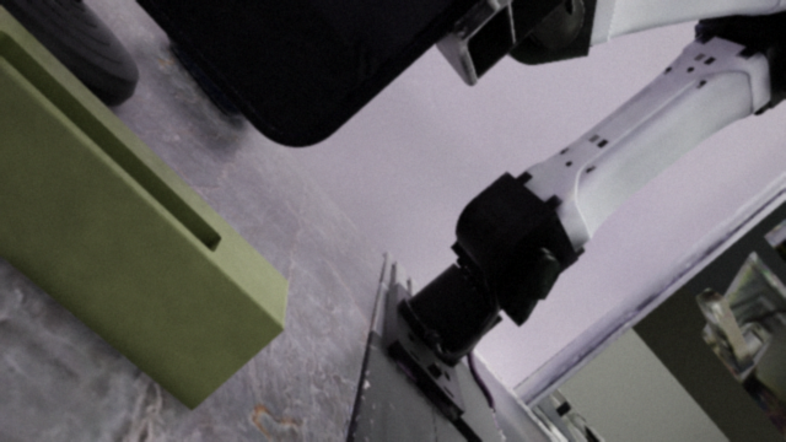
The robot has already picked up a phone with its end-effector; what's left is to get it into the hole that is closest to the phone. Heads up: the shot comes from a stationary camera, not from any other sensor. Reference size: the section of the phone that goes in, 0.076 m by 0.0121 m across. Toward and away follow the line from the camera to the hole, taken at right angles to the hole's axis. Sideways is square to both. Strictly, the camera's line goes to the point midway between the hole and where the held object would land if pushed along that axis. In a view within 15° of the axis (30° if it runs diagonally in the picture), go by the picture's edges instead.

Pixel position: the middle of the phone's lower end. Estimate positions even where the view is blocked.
(200, 63)

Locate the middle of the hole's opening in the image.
(111, 144)

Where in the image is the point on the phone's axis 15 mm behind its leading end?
(238, 26)

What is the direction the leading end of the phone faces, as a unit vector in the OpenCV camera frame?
[-0.76, 0.62, 0.20]

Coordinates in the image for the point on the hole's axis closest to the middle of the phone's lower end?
(198, 63)

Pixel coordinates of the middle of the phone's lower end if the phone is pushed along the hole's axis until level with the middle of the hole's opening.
(114, 143)

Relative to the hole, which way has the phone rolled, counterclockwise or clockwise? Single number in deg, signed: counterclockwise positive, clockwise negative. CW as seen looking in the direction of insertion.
-2

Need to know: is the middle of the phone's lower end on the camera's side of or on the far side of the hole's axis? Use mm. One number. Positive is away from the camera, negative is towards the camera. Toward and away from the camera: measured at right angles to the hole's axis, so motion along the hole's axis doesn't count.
3

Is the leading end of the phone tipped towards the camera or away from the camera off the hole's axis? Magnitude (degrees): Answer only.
away, 7 degrees

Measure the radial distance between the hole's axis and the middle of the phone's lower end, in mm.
3 mm
